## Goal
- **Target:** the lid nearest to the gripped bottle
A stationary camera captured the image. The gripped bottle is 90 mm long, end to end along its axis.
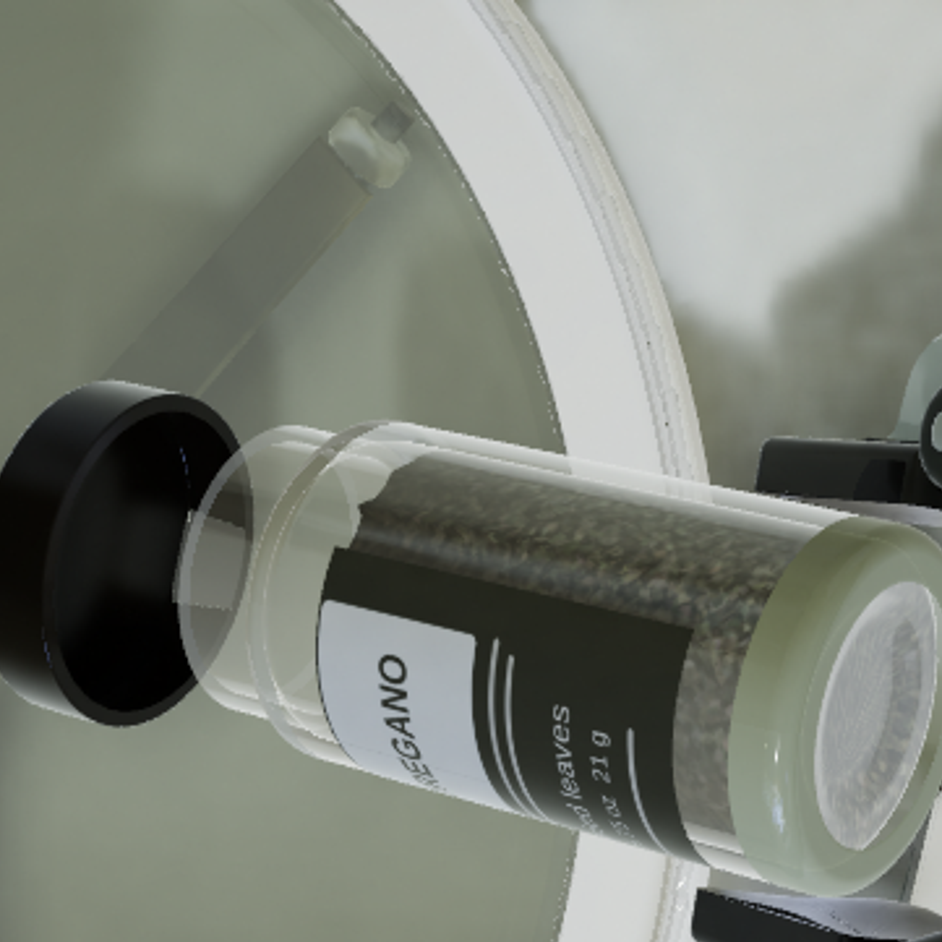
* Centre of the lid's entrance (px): (152, 562)
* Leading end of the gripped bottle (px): (272, 569)
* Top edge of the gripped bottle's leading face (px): (307, 428)
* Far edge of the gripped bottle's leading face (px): (354, 590)
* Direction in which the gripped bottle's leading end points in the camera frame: [-0.80, -0.20, 0.56]
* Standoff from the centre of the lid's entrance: 18.2 mm
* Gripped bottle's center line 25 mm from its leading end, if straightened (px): (433, 609)
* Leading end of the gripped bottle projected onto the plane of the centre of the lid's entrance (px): (162, 541)
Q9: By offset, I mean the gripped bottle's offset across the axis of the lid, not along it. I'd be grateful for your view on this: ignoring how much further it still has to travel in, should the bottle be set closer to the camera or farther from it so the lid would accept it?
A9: closer
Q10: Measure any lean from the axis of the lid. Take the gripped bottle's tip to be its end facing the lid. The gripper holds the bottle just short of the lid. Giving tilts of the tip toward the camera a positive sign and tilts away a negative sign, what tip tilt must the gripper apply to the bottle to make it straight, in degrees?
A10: +3°
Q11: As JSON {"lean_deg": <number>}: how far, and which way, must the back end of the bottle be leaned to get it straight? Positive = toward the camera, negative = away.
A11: {"lean_deg": -3}
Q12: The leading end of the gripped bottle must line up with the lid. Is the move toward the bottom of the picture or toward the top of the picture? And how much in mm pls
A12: 2.9 mm down
